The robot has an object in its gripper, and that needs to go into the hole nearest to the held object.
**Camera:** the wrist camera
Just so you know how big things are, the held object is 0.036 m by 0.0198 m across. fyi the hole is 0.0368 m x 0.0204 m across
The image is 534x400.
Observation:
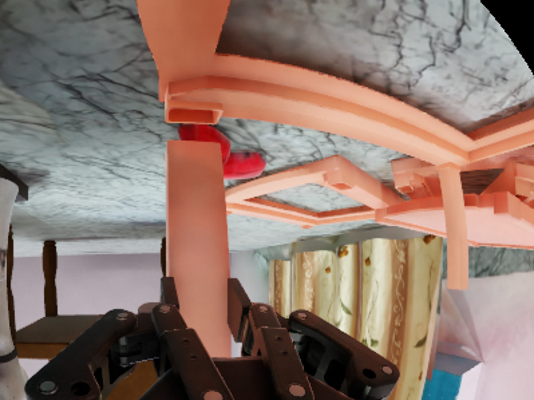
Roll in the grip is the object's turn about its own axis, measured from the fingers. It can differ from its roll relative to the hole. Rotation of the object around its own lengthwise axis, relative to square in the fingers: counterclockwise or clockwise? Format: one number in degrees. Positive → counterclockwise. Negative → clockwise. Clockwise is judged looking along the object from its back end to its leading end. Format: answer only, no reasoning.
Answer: 0
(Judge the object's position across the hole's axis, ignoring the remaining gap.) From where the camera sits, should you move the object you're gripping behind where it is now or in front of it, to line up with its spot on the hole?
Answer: Behind
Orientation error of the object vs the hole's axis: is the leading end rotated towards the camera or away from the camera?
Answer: Away
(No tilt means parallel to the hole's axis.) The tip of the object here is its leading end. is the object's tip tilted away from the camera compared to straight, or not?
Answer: yes
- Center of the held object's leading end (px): (192, 149)
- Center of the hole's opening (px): (193, 116)
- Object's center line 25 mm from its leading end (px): (193, 180)
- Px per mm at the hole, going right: 1.4
